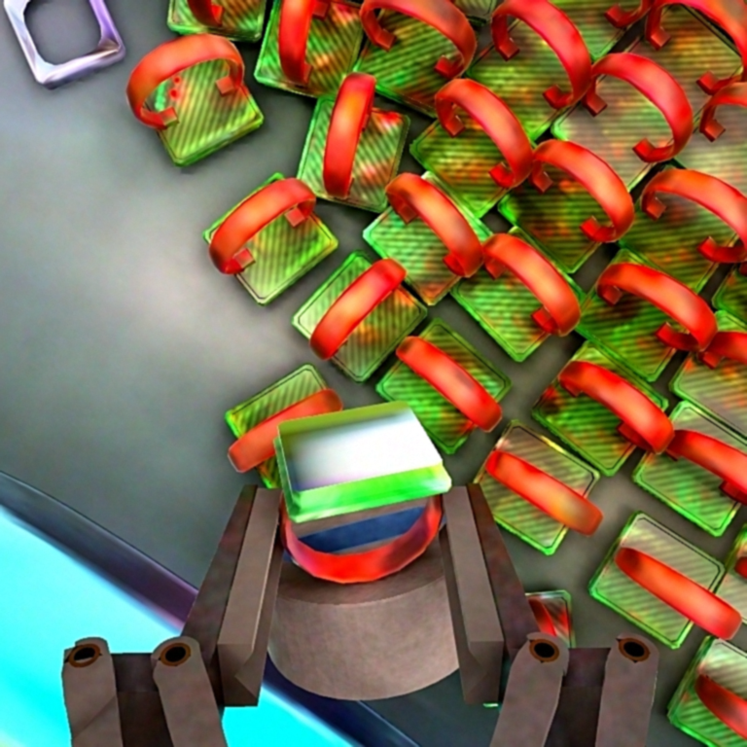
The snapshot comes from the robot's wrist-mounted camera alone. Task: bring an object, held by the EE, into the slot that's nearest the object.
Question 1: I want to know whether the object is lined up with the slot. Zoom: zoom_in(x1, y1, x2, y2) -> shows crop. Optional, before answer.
zoom_in(250, 320, 590, 660)
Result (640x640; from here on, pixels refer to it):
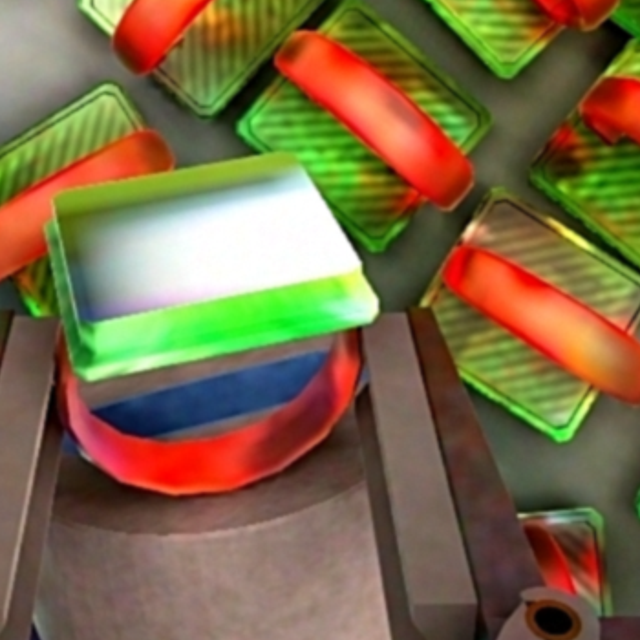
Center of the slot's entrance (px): (214, 398)
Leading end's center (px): (221, 471)
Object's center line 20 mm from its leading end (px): (211, 375)
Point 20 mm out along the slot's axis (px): (198, 302)
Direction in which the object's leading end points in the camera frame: [0.07, 0.90, 0.44]
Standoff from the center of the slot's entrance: 1.1 mm
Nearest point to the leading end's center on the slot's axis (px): (213, 393)
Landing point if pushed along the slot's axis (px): (222, 477)
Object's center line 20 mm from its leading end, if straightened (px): (203, 365)
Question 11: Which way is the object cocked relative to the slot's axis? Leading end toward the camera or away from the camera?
Away
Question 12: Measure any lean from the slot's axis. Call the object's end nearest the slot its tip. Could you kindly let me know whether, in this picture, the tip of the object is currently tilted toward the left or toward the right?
The tip is tilted toward the left.
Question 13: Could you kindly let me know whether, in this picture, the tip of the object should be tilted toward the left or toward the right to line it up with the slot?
The tip should be tilted toward the right.
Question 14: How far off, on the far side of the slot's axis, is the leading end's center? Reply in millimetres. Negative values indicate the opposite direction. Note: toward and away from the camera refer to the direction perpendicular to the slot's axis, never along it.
-25.8
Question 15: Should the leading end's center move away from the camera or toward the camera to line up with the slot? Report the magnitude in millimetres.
Away, 25.8 mm
